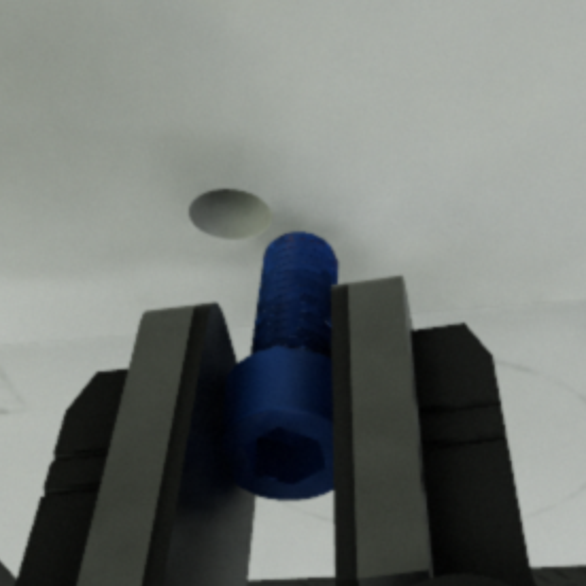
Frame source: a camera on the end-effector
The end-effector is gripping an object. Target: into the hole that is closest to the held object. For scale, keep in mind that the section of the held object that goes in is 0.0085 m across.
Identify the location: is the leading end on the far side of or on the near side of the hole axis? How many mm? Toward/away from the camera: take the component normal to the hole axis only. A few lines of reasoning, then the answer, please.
Leading end at (300, 260), hole at (230, 216)
Gap along the axis ≈ 4.9 mm
Pushed straight in, it lands at (302, 225)
Its miss has a component of 4.2 px to the far side
Scale that way ≈ 5.47 px/mm
Offset = 4.2 / 5.47 = 0.8 mm
Answer: 0.8 mm to the far side

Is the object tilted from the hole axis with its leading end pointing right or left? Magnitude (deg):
1° right

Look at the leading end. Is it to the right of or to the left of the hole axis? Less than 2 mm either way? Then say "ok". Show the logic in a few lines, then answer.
Leading end at (300, 260), hole at (230, 216)
Gap along the axis ≈ 4.9 mm
Pushed straight in, it lands at (302, 225)
Its miss has a component of 73.0 px right
Scale that way ≈ 8.99 px/mm
Offset = 73.0 / 8.99 = 8.1 mm
Answer: right

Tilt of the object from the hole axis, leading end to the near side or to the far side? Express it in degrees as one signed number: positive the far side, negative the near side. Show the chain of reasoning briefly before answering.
If it were straight, the object would be seen about 54° from end-on
It's seen about 41° from end-on
Its back end leans 54 - 41 = 13° to the near side, so its leading end points to the far side
Answer: 13

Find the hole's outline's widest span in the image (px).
80

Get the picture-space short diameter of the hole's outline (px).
49

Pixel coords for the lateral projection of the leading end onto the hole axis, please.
(226, 251)

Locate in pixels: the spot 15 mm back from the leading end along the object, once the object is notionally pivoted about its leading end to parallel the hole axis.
(295, 380)

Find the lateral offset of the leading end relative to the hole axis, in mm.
8.2
